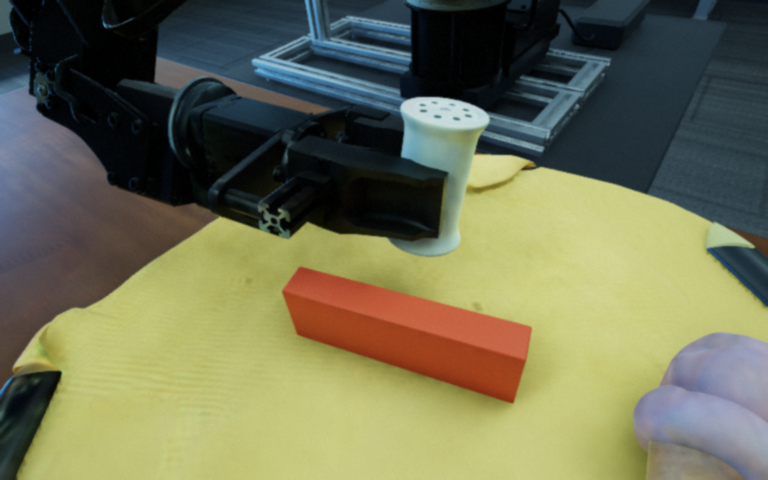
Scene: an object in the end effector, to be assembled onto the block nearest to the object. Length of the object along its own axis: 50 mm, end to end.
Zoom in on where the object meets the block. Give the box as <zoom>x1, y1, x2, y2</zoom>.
<zoom>260, 40, 690, 470</zoom>
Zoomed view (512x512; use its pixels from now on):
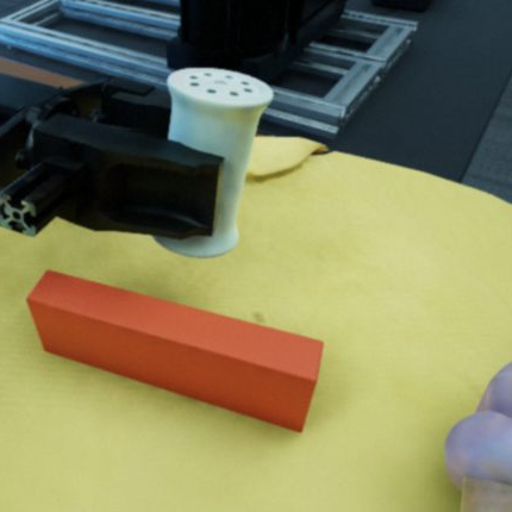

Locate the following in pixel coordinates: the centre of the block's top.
[165, 318]

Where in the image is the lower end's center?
[193, 232]

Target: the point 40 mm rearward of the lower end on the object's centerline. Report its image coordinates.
[214, 117]

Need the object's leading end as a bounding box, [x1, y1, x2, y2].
[148, 208, 237, 259]

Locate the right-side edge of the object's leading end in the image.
[237, 236]

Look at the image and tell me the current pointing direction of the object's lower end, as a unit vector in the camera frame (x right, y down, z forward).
[-0.10, 0.82, 0.57]

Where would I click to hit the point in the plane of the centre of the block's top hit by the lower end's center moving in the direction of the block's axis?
[193, 239]

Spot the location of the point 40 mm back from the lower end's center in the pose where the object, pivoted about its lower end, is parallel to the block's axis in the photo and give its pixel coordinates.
[192, 125]

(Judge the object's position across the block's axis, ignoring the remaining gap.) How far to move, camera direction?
32.9 mm toward the camera.

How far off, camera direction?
32.9 mm too far from the camera.

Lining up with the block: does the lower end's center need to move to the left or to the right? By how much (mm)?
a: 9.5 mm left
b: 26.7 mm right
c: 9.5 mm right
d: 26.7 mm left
a

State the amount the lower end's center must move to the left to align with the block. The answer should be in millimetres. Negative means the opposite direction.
+9.5

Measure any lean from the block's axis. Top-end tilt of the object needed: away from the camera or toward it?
The top end needs tilting 8° toward the camera.
